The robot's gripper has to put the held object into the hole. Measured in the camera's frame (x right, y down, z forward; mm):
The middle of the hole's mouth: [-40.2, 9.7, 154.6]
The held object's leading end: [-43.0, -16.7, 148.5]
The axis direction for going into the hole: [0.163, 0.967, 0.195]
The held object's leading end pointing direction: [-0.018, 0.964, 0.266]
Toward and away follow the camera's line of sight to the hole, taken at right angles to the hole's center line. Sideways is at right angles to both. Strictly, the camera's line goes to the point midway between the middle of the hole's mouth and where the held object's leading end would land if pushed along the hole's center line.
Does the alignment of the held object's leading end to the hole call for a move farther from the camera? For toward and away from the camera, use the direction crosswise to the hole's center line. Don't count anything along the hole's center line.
Yes
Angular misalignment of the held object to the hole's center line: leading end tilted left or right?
Left
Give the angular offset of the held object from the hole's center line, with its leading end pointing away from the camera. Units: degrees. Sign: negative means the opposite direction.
7
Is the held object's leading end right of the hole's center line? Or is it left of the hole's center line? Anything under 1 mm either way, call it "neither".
Right
